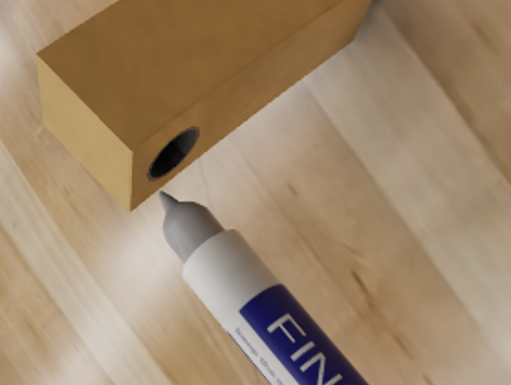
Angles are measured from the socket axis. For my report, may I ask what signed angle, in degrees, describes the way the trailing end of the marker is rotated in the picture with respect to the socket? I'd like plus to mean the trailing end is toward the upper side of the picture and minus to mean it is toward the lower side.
-5.5°
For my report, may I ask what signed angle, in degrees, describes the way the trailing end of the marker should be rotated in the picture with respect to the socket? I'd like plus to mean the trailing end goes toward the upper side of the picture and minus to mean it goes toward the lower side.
+5.5°
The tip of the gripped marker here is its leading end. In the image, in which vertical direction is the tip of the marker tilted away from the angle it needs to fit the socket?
Up
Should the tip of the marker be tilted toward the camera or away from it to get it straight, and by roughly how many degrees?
Toward the camera, 10.7°
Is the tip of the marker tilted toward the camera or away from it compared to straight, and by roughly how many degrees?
Away from the camera, 10.7°
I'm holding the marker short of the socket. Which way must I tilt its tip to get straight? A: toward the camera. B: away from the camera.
A
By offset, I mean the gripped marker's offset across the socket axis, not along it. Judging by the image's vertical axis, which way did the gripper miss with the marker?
Down
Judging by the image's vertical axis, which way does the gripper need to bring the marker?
Up
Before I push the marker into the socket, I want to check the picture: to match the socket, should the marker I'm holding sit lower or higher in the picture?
higher
